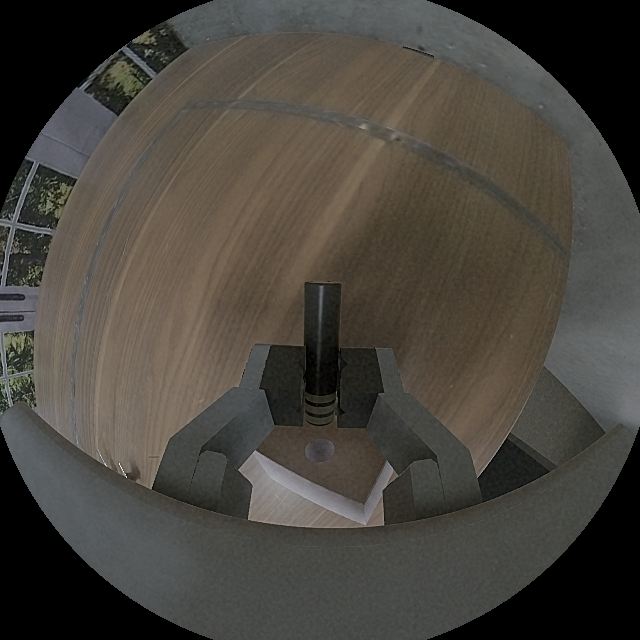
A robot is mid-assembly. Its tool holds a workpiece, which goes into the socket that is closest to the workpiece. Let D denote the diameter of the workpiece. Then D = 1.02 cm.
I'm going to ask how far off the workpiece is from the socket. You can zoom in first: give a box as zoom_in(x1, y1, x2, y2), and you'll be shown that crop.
zoom_in(250, 280, 470, 500)
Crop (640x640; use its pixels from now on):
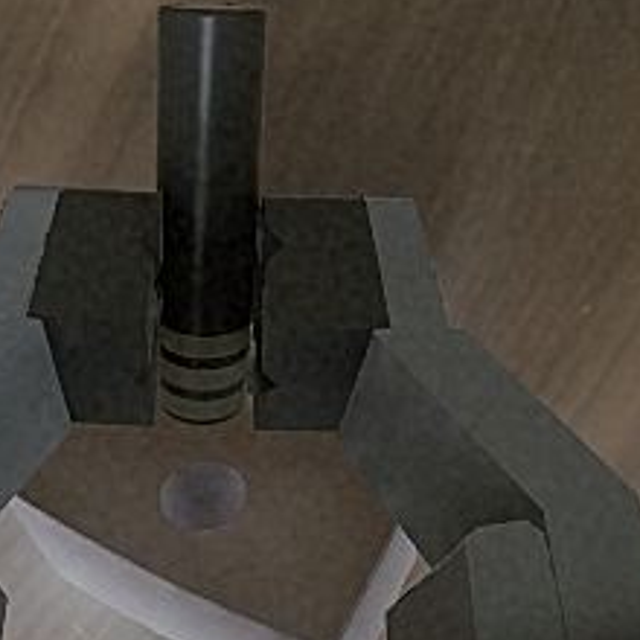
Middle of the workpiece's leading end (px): (200, 406)
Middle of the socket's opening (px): (202, 494)
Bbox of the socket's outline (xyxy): [160, 461, 245, 530]
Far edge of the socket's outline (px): (193, 463)
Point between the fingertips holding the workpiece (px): (211, 229)
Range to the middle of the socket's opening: 9.1 cm
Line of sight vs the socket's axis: 34.0 deg
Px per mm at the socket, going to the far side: 6.2
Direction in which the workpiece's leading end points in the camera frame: [-0.03, 0.97, 0.24]
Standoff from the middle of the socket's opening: 1.5 cm
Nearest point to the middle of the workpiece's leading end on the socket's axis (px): (179, 423)
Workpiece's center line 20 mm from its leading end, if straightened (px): (165, 273)
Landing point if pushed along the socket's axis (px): (221, 478)
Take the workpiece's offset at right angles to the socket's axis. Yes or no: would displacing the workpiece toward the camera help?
Yes
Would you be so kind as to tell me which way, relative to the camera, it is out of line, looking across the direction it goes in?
Away from the camera
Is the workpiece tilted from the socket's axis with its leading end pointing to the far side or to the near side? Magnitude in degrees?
8.8 deg to the near side
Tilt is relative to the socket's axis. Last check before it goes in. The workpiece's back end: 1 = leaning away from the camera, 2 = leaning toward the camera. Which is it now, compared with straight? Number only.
1
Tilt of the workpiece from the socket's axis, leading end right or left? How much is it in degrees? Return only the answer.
13.4 deg left
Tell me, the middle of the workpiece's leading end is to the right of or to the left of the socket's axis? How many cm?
0.3 cm right
